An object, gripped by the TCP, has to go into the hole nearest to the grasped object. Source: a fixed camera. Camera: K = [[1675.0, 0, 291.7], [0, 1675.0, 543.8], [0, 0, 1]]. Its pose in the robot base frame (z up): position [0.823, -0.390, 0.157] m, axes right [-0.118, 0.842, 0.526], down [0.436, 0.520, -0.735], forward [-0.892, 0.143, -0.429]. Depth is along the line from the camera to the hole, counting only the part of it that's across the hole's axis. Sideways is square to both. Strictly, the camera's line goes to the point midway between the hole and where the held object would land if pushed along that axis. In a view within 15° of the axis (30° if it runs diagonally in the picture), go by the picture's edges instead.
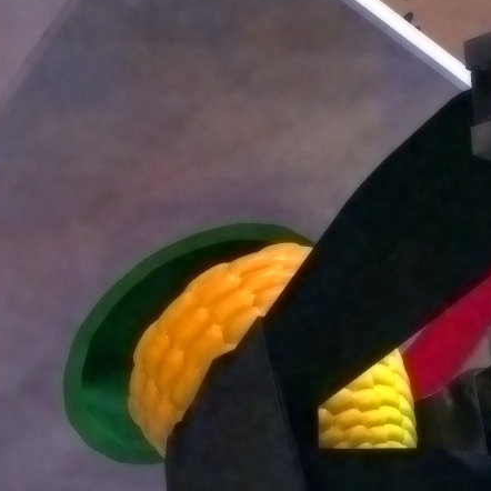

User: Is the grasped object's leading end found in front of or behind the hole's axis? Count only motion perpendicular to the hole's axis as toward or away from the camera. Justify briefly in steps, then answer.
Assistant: Leading end at [245, 348], hole at [203, 347]
Gap along the axis ≈ 7.3 mm
Pushed straight in, it lands at [222, 320]
Its miss has a component of 9.5 px toward the viewer
Scale that way ≈ 4.18 px/mm
Offset = 9.5 / 4.18 = 2.3 mm
Answer: in front

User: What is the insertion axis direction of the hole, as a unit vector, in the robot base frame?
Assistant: [-0.72, -0.69, 0.00]

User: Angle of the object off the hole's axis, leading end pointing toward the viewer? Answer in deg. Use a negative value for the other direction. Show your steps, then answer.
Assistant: Leading end at [245, 348]
20 mm back along its center line: [313, 432]
If it were straight, that would be at [311, 432]
The difference has a component of 1.3 px away from the viewer
At about 3.97 px/mm, that's 1.3 / 3.97 = 0.3 mm
Its tail end leans asin(0.3 / 20) = 1° that way, so its leading end points toward the viewer
Answer: 1

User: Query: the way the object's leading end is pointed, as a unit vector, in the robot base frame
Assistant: [-0.71, -0.71, 0.00]

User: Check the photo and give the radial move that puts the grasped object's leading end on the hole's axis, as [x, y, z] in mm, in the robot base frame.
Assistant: [0.2, -0.2, -5.4]

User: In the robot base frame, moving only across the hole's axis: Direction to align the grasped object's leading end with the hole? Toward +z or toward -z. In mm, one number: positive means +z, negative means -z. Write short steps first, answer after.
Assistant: Move to the right ≈ -4.9 mm, along [-0.33, 0.34, 0.88]
Move away from the viewer ≈ 2.3 mm, along [-0.61, 0.64, -0.47]
z: -4.9 × 0.88 + 2.3 × -0.47 = -5.4 mm
Answer: -5.4

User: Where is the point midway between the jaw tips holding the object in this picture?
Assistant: [264, 468]

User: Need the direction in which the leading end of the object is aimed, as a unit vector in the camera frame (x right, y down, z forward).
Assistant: [-0.51, -0.68, 0.53]
